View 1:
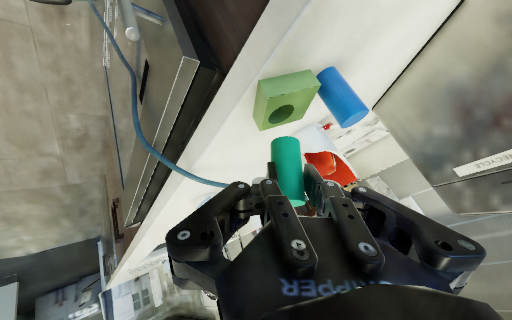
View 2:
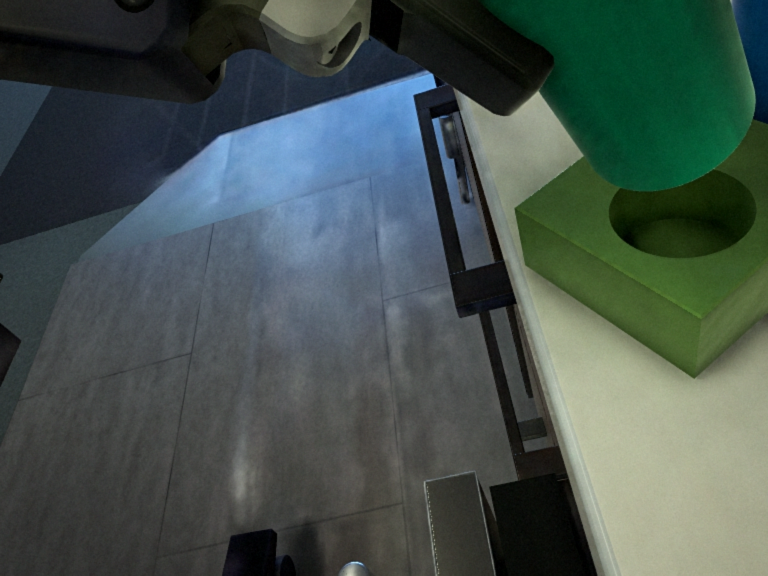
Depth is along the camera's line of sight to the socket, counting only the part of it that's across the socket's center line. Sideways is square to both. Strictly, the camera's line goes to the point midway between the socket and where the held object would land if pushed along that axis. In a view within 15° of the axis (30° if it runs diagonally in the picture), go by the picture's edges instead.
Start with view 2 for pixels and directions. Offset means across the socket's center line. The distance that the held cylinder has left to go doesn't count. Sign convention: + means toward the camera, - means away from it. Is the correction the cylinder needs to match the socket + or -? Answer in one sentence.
The correction is -.
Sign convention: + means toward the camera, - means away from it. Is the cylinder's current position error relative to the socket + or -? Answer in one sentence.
The error is +.
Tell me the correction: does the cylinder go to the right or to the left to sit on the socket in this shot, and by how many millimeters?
To the right, 3.7 millimeters
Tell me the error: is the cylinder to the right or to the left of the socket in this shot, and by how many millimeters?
To the left, 3.7 millimeters
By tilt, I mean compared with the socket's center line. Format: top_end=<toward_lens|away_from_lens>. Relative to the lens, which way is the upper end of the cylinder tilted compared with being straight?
top_end=toward_lens
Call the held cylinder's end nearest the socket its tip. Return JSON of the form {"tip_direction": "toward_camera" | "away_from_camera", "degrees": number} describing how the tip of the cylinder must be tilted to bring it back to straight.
{"tip_direction": "toward_camera", "degrees": 19}
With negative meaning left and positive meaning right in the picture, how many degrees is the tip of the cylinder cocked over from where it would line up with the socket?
15°
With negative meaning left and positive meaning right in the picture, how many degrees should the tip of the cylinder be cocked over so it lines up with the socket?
-15°
